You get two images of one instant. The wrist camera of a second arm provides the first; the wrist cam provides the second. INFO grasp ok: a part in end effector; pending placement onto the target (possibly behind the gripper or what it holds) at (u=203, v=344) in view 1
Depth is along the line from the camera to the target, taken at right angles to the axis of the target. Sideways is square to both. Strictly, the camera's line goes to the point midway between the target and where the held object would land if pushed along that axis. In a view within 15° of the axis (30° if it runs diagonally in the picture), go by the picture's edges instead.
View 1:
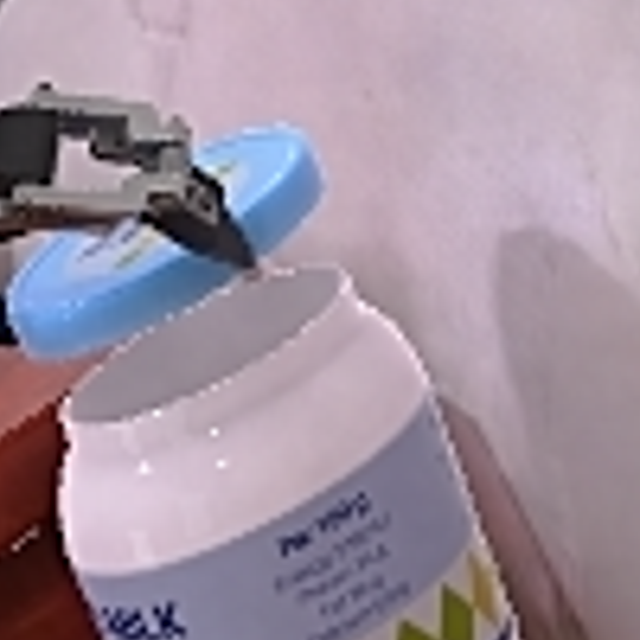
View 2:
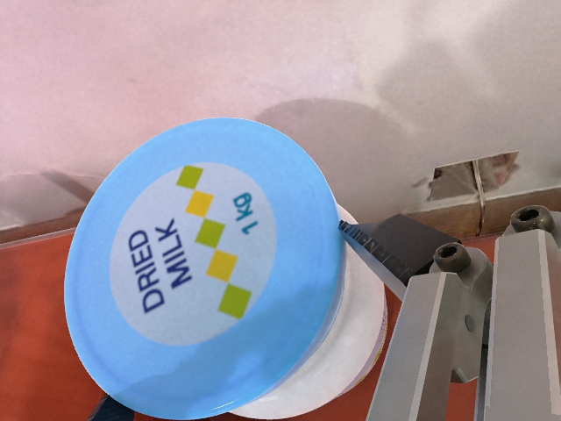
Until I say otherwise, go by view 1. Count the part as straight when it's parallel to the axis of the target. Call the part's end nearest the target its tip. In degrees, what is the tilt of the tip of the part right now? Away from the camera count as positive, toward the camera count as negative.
+3°

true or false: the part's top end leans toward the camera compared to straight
true

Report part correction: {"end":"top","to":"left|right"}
{"end":"top","to":"right"}
